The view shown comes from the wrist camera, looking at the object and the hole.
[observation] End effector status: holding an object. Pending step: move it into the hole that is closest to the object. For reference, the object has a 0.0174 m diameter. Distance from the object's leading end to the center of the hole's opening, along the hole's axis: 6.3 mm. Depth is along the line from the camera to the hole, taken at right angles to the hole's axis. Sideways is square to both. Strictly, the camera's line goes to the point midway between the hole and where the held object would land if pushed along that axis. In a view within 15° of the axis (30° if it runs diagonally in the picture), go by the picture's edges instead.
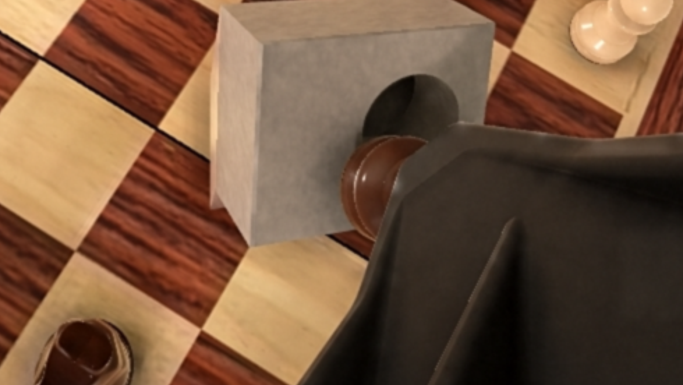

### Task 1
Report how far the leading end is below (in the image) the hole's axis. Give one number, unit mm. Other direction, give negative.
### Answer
10.4
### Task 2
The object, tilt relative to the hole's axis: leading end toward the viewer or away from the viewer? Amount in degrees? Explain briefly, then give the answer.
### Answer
Leading end at (388, 188)
10 mm back along its center line: (416, 194)
If it were straight, that would be at (418, 219)
The difference has a component of 14.4 px toward the viewer
At about 4.98 px/mm, that's 14.4 / 4.98 = 2.9 mm
Its back end leans asin(2.9 / 10) = 17° that way, so its leading end points away from the viewer
Answer: Away, 17°
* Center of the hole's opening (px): (411, 125)
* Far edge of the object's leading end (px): (426, 218)
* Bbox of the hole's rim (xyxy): [362, 74, 458, 175]
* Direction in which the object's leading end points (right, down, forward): [-0.33, 0.12, 0.93]
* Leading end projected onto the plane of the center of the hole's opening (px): (371, 171)
